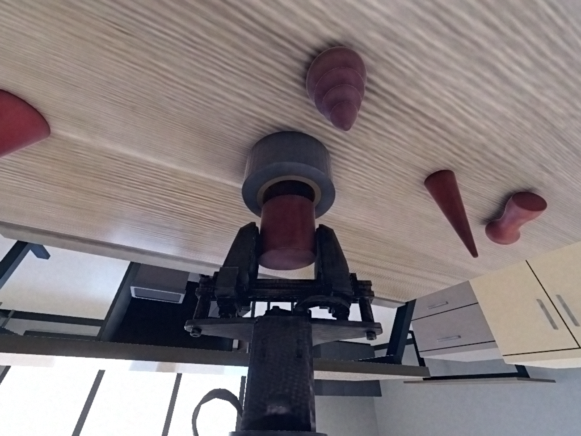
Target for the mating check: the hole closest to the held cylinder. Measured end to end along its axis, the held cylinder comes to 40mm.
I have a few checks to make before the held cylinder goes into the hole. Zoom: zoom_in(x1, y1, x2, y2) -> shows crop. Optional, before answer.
zoom_in(220, 170, 340, 290)
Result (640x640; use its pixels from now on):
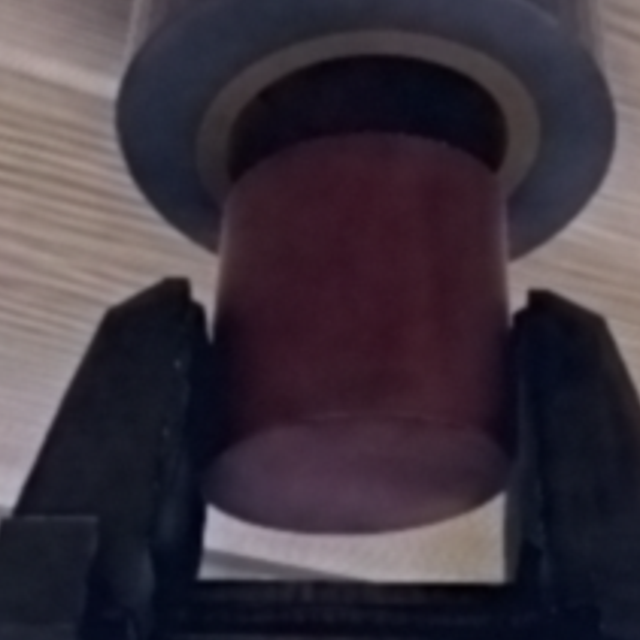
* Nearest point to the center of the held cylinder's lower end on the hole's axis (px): (364, 198)
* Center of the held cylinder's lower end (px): (362, 214)
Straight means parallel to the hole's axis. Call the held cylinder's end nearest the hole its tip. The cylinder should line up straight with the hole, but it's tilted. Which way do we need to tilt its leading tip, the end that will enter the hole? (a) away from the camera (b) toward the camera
a
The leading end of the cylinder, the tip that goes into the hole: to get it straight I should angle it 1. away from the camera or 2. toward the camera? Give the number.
1
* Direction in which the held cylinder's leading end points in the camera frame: [0.02, -0.85, 0.53]
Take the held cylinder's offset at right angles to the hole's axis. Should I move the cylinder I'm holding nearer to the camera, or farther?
I should move it nearer.
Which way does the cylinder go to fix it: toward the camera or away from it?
Toward the camera, 3.6 mm.
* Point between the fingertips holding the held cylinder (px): (359, 341)
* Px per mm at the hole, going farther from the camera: 4.6
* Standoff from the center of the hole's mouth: 8.2 mm
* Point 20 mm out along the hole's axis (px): (362, 267)
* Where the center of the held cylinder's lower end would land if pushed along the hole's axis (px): (363, 169)
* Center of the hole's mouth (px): (365, 153)
